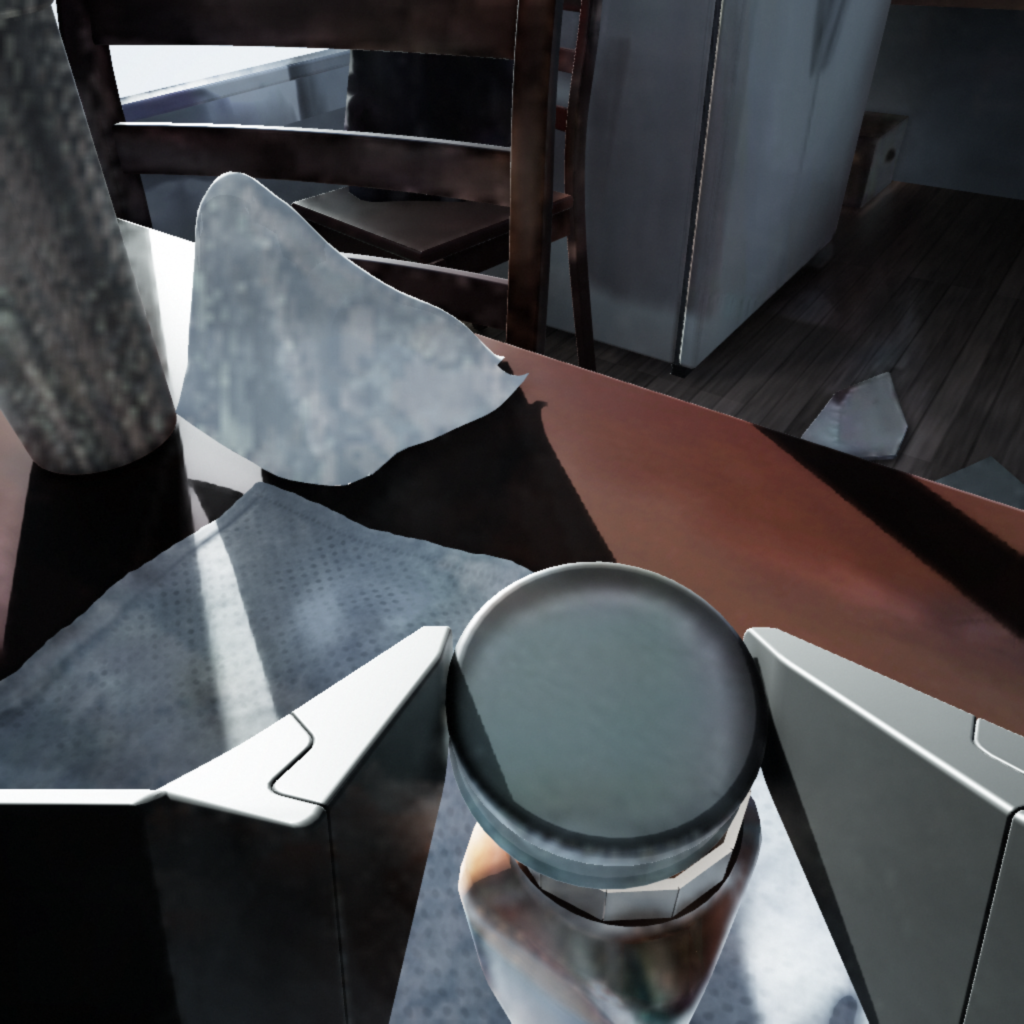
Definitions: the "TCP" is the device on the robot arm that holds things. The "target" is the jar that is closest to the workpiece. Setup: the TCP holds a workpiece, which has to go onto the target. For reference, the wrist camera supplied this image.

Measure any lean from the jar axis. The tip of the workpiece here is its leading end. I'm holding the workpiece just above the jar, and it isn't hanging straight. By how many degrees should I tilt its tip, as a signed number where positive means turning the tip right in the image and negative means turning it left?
3.5°
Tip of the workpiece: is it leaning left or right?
Left.
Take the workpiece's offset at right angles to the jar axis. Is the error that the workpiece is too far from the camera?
Yes
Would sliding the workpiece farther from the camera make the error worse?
Yes
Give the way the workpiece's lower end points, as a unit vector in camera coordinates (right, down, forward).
[0.00, 0.66, 0.75]
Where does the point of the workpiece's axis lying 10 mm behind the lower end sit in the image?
(603, 696)
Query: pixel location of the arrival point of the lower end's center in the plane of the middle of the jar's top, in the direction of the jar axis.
(595, 755)
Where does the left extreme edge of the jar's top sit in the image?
(501, 749)
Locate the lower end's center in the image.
(597, 729)
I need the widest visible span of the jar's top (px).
252
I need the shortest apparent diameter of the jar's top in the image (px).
219
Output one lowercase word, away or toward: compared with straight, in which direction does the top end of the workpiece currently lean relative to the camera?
toward
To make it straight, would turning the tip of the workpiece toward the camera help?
Yes
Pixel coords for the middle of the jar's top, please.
(622, 767)
